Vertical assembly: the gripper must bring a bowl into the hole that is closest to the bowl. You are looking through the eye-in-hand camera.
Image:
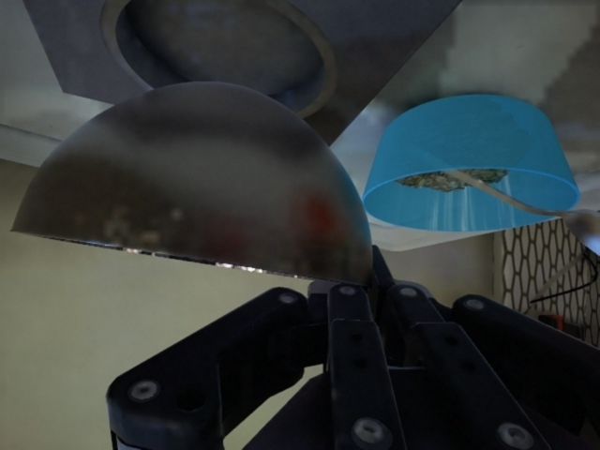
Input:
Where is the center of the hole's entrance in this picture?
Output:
[224, 68]
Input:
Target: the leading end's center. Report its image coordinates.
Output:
[236, 103]
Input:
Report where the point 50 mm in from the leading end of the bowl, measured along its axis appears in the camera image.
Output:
[211, 229]
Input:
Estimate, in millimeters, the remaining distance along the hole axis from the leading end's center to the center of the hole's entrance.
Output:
14 mm
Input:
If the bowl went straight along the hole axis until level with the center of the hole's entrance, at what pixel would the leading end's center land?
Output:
[241, 72]
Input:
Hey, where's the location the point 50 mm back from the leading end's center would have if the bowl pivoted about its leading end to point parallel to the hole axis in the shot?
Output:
[215, 226]
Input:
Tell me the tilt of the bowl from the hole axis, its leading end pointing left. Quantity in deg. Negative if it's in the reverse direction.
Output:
-1.0
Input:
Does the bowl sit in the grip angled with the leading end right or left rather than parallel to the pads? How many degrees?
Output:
right, 7.3°
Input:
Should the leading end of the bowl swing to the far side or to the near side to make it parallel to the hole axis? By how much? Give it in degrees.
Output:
far side, 8.1°
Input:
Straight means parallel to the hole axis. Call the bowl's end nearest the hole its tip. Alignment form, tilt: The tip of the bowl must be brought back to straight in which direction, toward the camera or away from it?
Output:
The tip must be brought back 8.1° away from the camera.
